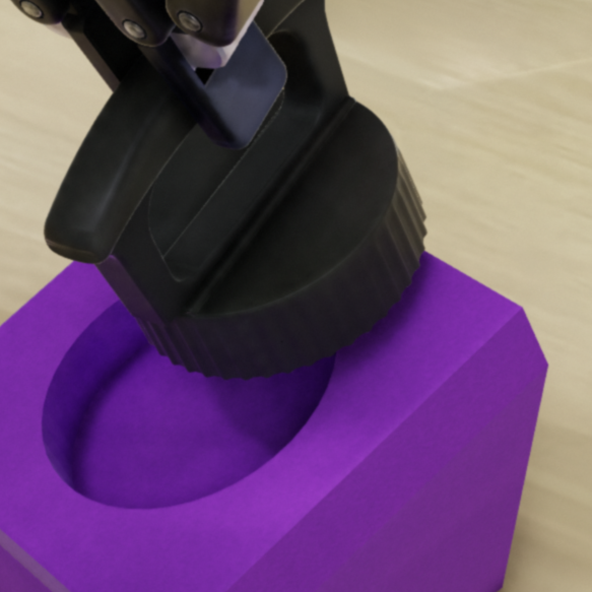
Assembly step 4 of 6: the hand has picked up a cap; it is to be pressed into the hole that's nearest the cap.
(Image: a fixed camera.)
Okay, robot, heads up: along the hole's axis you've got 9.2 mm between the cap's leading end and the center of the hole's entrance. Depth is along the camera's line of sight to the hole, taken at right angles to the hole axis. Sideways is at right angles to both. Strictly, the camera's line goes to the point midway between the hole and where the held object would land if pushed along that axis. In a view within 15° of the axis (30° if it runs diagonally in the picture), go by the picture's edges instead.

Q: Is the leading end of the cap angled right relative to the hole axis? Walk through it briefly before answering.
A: Leading end at (279, 260)
30 mm back along its center line: (233, 168)
If it were straight, that would be at (229, 169)
The difference has a component of 3.8 px right
At about 4.65 px/mm, that's 3.8 / 4.65 = 0.8 mm
Its tail end leans asin(0.8 / 30) = 2° that way, so its leading end points left
So: no
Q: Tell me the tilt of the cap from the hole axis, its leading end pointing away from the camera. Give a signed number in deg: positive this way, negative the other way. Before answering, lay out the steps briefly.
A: Leading end at (279, 260)
30 mm back along its center line: (233, 168)
If it were straight, that would be at (229, 169)
The difference has a component of 1.8 px closer to the camera
At about 2.93 px/mm, that's 1.8 / 2.93 = 0.6 mm
Its tail end leans asin(0.6 / 30) = 1° that way, so its leading end points farther from the camera
So: 1
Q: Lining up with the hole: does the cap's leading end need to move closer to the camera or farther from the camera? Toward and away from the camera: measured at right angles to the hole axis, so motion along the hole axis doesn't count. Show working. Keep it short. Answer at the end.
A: Leading end at (279, 260), hole at (186, 378)
Gap along the axis ≈ 9.2 mm
Pushed straight in, it lands at (294, 287)
Its miss has a component of 24.6 px farther from the camera
Scale that way ≈ 3.01 px/mm
Offset = 24.6 / 3.01 = 8.2 mm
So: closer
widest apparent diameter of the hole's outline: 319 px
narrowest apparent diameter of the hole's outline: 217 px
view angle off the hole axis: 47 degrees
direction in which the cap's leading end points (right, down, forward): [0.33, 0.66, 0.68]
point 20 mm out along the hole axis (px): (150, 321)
